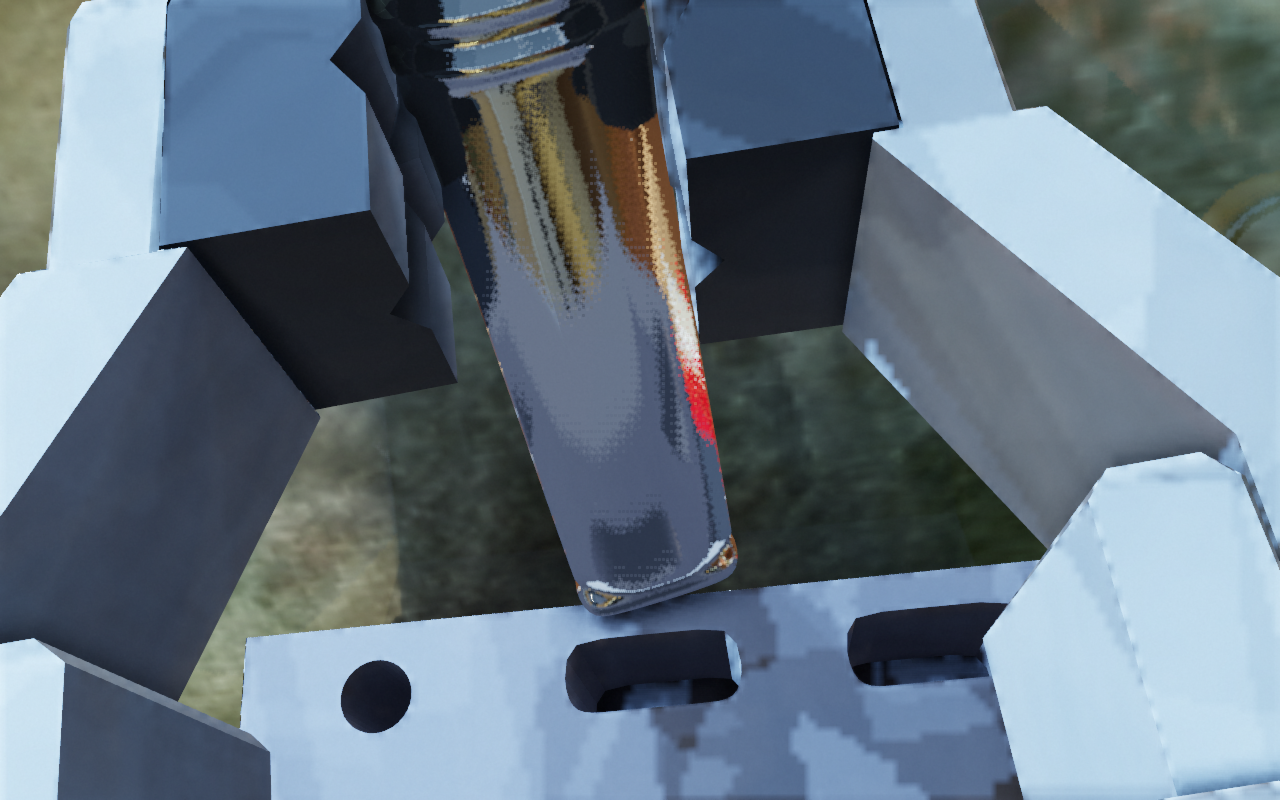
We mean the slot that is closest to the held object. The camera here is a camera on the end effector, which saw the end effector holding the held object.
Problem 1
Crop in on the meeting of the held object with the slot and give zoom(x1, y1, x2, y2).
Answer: zoom(370, 240, 910, 780)
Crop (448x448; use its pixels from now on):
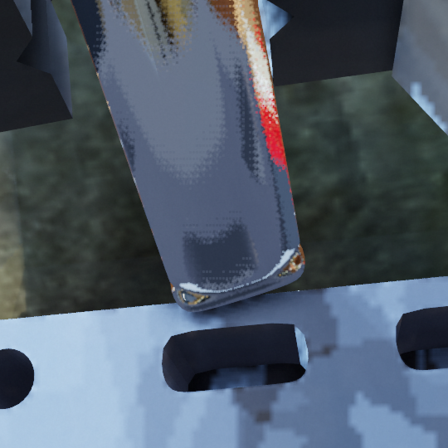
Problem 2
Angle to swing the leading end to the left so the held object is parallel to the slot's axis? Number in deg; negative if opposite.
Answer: -1
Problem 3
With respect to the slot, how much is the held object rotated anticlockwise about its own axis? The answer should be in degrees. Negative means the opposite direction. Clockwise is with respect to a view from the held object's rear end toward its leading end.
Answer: +12
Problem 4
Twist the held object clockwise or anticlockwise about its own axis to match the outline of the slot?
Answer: clockwise
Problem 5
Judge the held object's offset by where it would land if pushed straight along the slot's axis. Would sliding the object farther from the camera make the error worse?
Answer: Yes
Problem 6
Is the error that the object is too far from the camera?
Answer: Yes
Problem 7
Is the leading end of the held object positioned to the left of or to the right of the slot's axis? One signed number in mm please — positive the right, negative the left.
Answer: +5
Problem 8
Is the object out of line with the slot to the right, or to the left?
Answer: right
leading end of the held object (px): (239, 278)
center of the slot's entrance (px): (234, 356)
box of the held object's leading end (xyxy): [182, 247, 298, 312]
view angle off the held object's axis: 18°
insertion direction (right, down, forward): [0.10, 0.42, 0.90]
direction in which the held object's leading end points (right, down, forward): [0.09, 0.43, 0.90]
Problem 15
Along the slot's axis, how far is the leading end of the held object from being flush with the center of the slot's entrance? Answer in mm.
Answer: Hard to tell when looking along the axis: roughly 0 to 5 mm. A side view would help.
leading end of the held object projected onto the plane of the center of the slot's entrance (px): (240, 281)
